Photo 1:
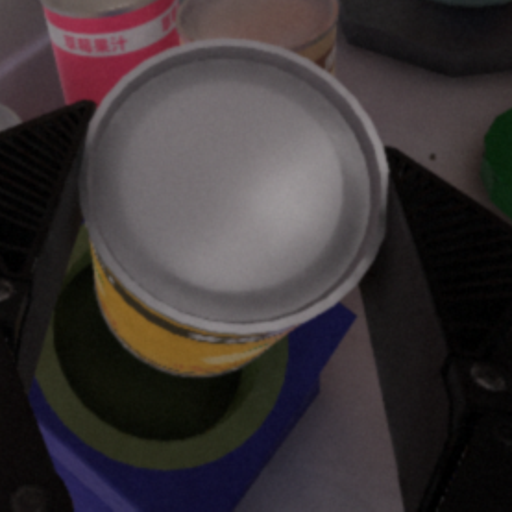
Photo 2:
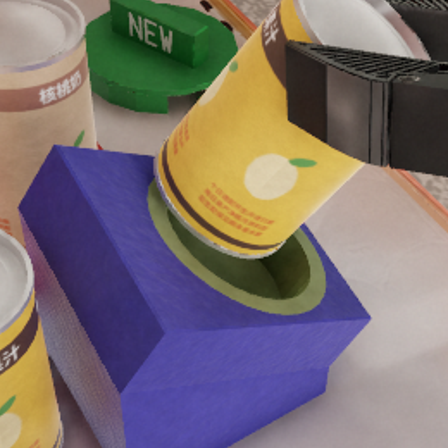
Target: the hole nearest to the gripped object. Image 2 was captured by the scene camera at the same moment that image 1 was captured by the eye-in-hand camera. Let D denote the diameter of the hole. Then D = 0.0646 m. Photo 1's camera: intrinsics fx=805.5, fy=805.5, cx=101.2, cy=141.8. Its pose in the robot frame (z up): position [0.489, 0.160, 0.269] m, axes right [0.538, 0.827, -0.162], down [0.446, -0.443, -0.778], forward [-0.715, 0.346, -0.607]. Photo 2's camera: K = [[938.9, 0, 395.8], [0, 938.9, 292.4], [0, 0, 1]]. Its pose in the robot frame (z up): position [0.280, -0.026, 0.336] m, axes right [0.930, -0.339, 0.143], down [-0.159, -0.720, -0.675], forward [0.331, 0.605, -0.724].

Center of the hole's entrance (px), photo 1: (159, 327)
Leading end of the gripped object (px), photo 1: (193, 273)
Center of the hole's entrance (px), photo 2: (241, 237)
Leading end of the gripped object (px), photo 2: (223, 194)
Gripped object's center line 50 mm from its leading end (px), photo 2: (296, 114)
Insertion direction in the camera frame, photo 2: [-0.59, 0.66, 0.46]
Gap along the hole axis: 5.9 mm
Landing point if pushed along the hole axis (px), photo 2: (215, 204)
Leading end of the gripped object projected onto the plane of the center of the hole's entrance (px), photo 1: (189, 279)

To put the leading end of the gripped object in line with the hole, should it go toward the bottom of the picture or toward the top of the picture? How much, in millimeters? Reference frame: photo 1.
Down, 15.3 mm

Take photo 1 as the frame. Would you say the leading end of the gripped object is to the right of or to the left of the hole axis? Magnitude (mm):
Right, 9.9 mm

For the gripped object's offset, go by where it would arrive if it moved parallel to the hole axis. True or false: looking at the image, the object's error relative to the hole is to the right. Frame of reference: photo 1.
True

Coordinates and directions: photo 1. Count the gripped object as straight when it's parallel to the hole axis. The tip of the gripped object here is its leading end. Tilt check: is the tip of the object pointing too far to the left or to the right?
right

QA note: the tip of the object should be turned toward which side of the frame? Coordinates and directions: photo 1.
Left

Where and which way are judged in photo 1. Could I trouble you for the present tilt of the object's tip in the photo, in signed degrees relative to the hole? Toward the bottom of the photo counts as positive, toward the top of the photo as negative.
-6°

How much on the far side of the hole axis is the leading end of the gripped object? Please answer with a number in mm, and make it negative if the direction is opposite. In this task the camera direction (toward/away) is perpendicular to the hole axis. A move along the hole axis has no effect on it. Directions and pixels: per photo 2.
+9.5
